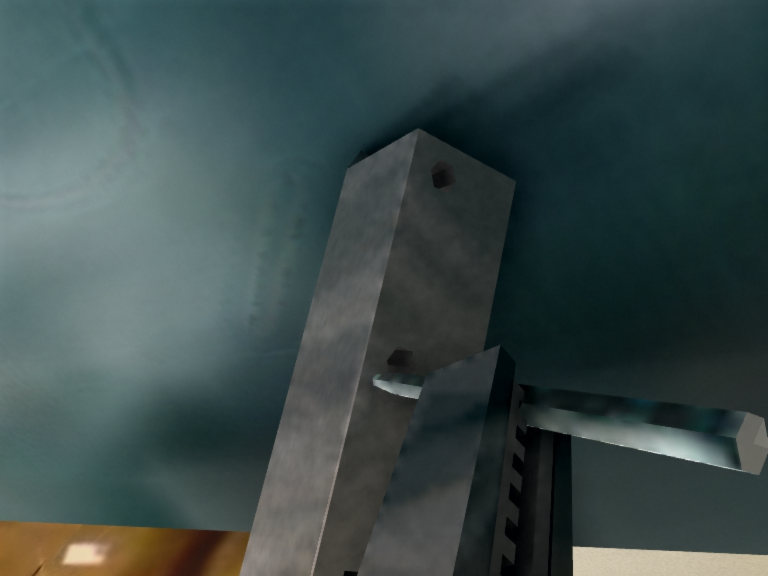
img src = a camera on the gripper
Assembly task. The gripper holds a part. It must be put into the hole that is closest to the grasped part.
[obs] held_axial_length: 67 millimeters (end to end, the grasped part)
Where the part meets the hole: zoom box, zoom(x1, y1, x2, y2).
zoom(280, 310, 450, 480)
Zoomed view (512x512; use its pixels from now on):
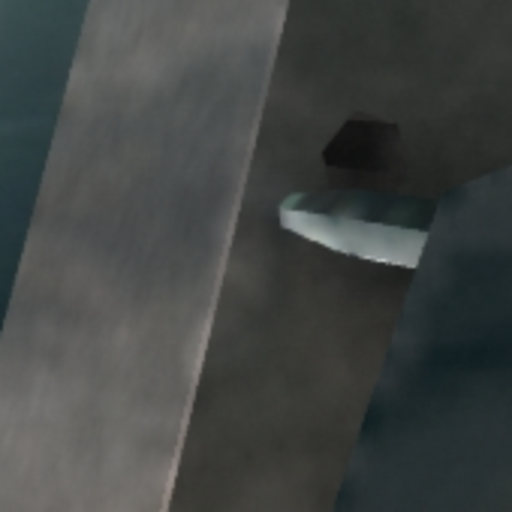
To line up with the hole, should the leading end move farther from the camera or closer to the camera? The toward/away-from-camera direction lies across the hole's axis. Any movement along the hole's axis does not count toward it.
Farther
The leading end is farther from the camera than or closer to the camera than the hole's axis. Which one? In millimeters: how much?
Closer, 6 mm
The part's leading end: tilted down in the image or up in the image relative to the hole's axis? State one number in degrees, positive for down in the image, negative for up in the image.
0
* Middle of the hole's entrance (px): (365, 163)
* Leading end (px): (293, 212)
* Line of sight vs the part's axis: 30°
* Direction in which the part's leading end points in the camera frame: [-0.51, 0.07, 0.86]
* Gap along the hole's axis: 2 mm
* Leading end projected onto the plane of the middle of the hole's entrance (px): (281, 210)
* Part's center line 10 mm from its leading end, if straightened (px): (376, 226)
